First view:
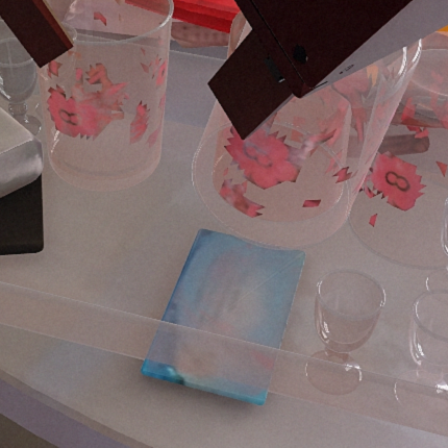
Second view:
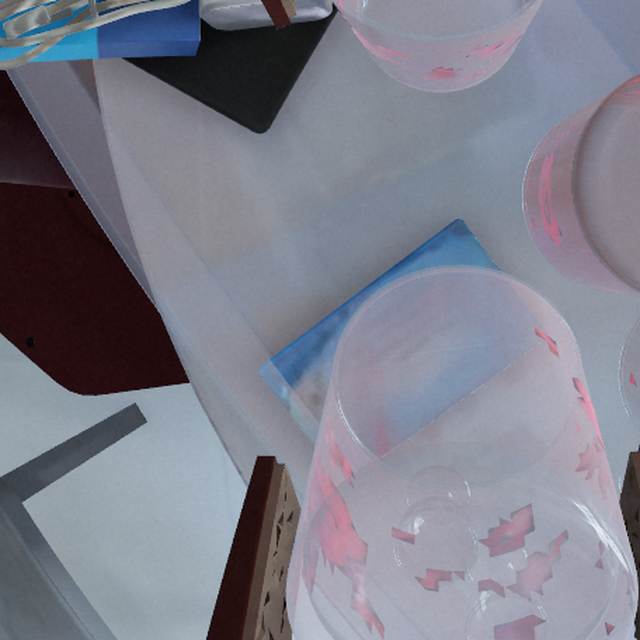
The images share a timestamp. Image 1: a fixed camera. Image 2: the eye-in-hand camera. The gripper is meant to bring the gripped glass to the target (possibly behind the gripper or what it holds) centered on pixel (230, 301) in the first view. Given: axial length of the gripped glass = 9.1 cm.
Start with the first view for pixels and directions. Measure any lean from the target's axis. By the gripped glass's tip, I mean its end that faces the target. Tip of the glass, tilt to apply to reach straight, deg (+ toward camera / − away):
10°
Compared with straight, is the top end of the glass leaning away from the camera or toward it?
Toward
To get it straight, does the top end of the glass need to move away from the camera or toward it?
Away
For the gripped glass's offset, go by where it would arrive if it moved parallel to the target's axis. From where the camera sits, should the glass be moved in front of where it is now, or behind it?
in front
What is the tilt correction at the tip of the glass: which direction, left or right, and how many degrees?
Right, 10°
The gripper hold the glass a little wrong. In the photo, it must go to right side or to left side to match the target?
Left side
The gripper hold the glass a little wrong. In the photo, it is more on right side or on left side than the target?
Right side
